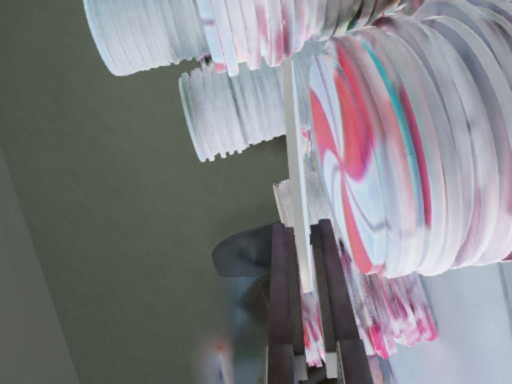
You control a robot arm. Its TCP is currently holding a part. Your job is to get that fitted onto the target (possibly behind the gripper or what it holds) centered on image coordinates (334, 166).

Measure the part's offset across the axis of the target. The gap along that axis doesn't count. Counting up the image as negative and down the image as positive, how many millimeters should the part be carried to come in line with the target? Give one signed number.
-1 mm
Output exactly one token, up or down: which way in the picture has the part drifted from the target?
down
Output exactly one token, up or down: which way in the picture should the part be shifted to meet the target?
up
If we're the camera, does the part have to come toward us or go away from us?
away from us
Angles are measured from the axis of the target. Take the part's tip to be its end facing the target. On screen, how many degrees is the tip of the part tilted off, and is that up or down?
9°, down
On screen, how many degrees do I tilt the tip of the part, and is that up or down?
9°, up
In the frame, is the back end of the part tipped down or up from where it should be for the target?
up
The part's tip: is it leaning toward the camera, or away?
toward
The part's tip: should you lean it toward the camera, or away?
away
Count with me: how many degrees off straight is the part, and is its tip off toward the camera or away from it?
8 degrees, toward the camera.
